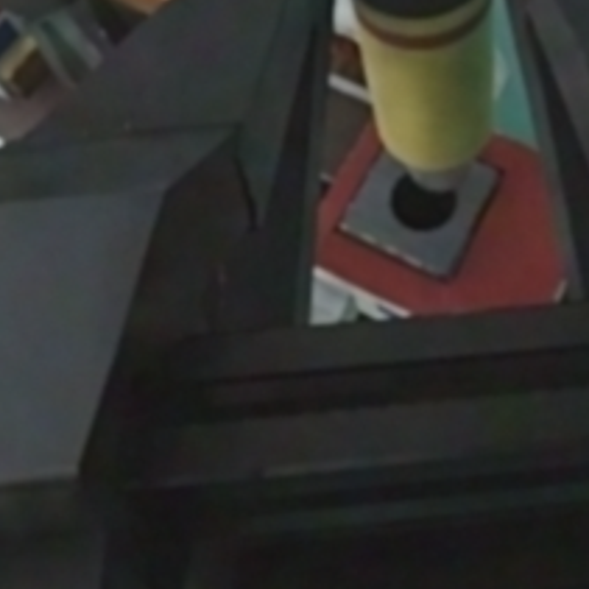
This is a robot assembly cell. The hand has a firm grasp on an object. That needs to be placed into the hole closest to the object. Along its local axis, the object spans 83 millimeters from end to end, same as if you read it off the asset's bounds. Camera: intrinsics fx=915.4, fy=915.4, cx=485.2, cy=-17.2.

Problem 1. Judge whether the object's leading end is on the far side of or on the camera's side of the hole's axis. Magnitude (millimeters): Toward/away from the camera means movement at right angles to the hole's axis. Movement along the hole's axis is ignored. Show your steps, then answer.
Leading end at (442, 164), hole at (423, 199)
Gap along the axis ≈ 11.8 mm
Pushed straight in, it lands at (444, 186)
Its miss has a component of 9.2 px away from the camera
Scale that way ≈ 4.37 px/mm
Offset = 9.2 / 4.37 = 2.1 mm
So: 2.1 mm to the far side
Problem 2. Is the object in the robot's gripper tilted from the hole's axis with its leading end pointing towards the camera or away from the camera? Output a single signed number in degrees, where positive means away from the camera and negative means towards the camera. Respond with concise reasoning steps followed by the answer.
Leading end at (442, 164)
50 mm back along its center line: (427, 32)
If it were straight, that would be at (429, 40)
The difference has a component of 8.0 px away from the camera
At about 5.24 px/mm, that's 8.0 / 5.24 = 1.5 mm
Its top leans asin(1.5 / 50) = 2° that way, so its leading end points towards the camera
So: -2
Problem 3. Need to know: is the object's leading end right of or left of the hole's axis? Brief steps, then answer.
Leading end at (442, 164), hole at (423, 199)
Gap along the axis ≈ 11.8 mm
Pushed straight in, it lands at (444, 186)
Its miss has a component of 21.9 px right
Scale that way ≈ 4.62 px/mm
Offset = 21.9 / 4.62 = 4.7 mm
So: right
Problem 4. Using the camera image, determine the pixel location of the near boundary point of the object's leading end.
(446, 193)
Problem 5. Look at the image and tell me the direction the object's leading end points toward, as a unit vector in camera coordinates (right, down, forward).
[0.01, 0.59, 0.81]
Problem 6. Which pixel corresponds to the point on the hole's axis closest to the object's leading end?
(420, 177)
